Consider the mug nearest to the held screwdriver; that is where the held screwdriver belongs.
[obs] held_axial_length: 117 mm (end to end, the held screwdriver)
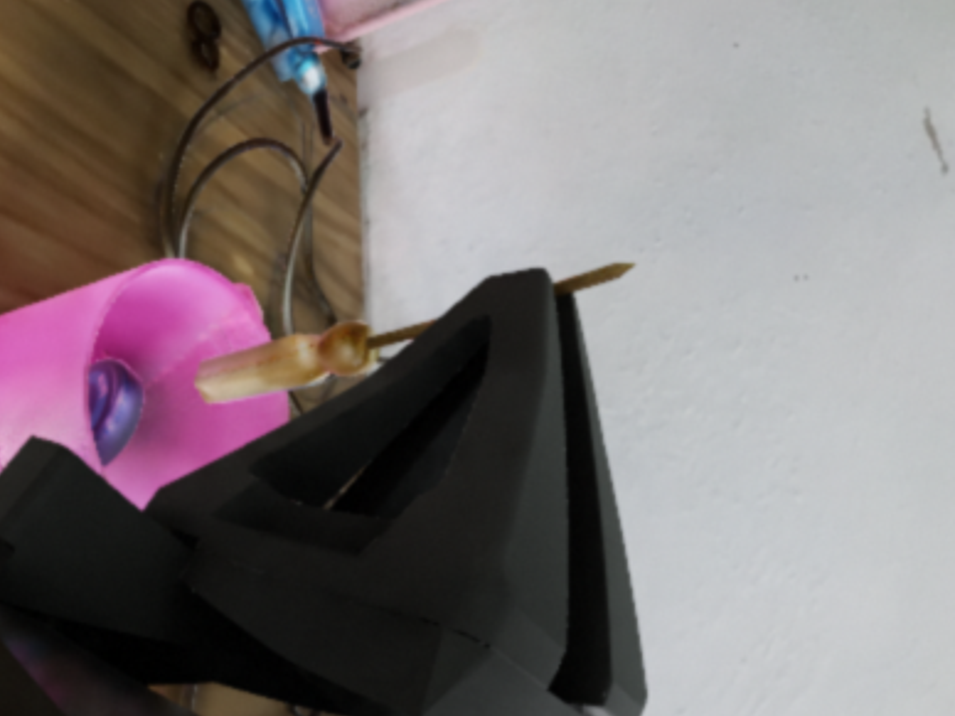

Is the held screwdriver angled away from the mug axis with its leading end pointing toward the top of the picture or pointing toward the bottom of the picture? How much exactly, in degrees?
down, 3°
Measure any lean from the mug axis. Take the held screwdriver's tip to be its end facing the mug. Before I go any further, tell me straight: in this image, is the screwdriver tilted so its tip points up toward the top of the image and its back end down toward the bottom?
No
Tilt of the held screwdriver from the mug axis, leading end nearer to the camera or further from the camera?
further
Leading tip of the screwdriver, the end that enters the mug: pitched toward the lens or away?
Away
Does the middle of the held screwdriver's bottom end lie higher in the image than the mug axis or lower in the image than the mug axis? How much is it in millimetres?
higher, 5.7 mm
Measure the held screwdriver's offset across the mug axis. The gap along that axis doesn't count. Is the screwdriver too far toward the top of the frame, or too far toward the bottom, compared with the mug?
Too far toward the top
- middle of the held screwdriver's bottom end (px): (207, 382)
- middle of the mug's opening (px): (201, 404)
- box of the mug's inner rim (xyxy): [89, 265, 285, 547]
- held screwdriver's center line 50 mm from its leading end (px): (347, 349)
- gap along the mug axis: 3.1 mm
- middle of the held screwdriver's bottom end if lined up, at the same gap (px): (210, 403)
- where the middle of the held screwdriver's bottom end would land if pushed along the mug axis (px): (198, 383)
